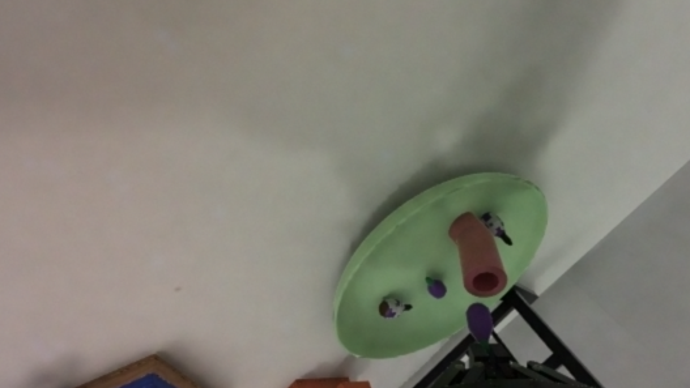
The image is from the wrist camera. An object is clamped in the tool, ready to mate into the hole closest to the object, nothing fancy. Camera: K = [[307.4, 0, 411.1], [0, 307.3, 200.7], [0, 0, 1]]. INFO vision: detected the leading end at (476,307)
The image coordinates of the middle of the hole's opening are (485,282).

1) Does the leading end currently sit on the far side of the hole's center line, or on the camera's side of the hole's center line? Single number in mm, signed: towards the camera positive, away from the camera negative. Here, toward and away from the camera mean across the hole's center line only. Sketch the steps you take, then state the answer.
Leading end at (476,307), hole at (485,282)
Gap along the axis ≈ 11.2 mm
Pushed straight in, it lands at (474,294)
Its miss has a component of 9.9 px away from the camera
Scale that way ≈ 1.1 px/mm
Offset = 9.9 / 1.1 = 9.0 mm
So: -9.0
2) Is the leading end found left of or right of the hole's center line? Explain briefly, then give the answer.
Leading end at (476,307), hole at (485,282)
Gap along the axis ≈ 11.2 mm
Pushed straight in, it lands at (474,294)
Its miss has a component of 13.7 px left
Scale that way ≈ 1.53 px/mm
Offset = 13.7 / 1.53 = 9.0 mm
So: left
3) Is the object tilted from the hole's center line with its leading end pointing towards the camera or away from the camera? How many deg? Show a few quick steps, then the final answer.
Leading end at (476,307)
20 mm back along its center line: (482,336)
If it were straight, that would be at (482,334)
The difference has a component of 2.9 px away from the camera
At about 1.12 px/mm, that's 2.9 / 1.12 = 2.6 mm
Its back end leans asin(2.6 / 20) = 7° that way, so its leading end points towards the camera
So: 7 degrees towards
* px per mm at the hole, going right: 1.6
